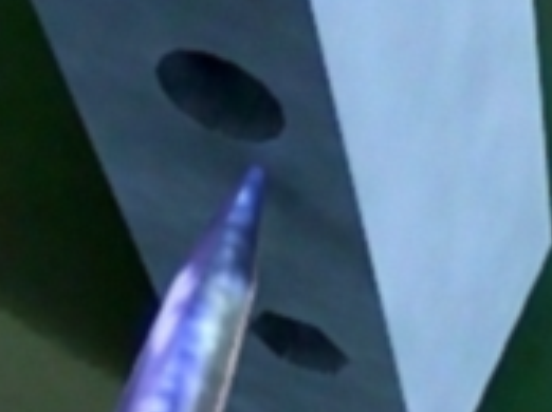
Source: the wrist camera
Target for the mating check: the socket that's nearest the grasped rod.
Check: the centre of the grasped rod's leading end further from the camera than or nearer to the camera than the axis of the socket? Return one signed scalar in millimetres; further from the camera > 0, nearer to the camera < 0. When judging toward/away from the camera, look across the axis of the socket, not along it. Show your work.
Leading end at [255, 172], socket at [220, 97]
Gap along the axis ≈ 0.5 mm
Pushed straight in, it lands at [257, 168]
Its miss has a component of 44.0 px further from the camera
Scale that way ≈ 5.39 px/mm
Offset = 44.0 / 5.39 = 8.2 mm
Answer: 8.2
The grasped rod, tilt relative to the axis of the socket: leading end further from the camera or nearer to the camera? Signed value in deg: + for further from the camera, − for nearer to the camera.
7
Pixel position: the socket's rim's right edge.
[283, 132]
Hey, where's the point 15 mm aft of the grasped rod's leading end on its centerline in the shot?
[207, 306]
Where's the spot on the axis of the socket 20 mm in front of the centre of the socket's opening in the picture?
[116, 282]
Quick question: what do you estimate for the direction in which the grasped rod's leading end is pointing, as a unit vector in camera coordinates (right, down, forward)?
[0.29, -0.84, 0.45]
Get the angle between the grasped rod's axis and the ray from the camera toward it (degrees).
56
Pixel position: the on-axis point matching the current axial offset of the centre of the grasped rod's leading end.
[217, 101]
